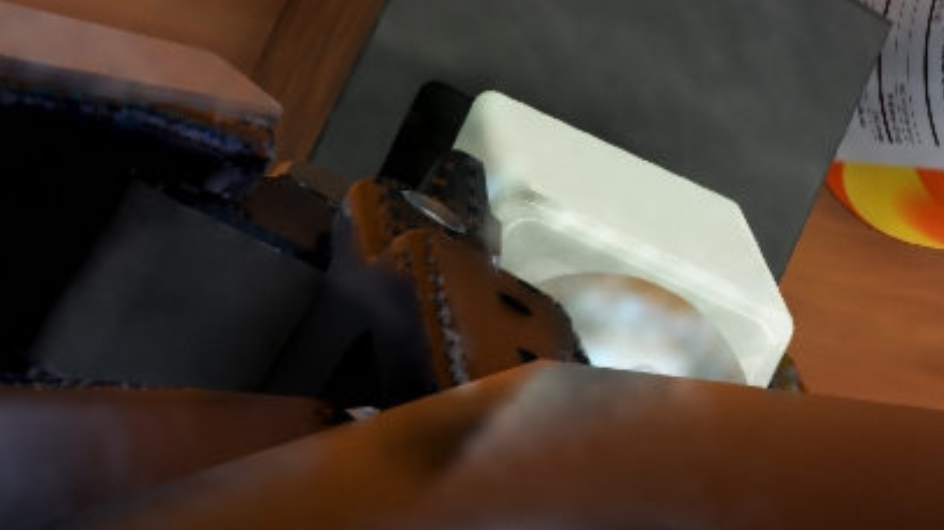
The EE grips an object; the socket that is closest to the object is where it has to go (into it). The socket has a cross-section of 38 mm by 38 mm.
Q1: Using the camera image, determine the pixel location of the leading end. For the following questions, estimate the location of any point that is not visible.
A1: (552, 277)

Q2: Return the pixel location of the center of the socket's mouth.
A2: (489, 276)

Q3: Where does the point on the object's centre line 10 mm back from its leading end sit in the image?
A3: (557, 293)

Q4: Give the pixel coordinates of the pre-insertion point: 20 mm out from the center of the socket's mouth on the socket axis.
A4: (552, 295)

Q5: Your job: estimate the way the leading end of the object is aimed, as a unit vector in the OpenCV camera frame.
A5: [-0.04, -0.11, 0.99]

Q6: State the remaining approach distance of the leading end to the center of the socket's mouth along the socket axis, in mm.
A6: 10 mm

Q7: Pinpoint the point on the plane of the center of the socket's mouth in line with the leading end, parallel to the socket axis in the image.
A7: (521, 268)

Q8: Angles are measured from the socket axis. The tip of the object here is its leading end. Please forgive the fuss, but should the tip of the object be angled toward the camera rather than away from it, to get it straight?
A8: Yes

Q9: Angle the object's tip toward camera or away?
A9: toward

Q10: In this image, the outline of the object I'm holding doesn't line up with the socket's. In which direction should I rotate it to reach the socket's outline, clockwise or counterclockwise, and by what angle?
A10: Clockwise, 3°.

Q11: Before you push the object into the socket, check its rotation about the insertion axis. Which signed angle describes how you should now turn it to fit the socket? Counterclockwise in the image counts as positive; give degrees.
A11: -3°

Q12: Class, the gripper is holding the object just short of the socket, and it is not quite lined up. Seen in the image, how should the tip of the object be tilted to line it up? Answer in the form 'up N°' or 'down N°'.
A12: down 10°

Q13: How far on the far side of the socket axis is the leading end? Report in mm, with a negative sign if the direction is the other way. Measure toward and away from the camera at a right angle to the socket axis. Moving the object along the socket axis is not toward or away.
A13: 4
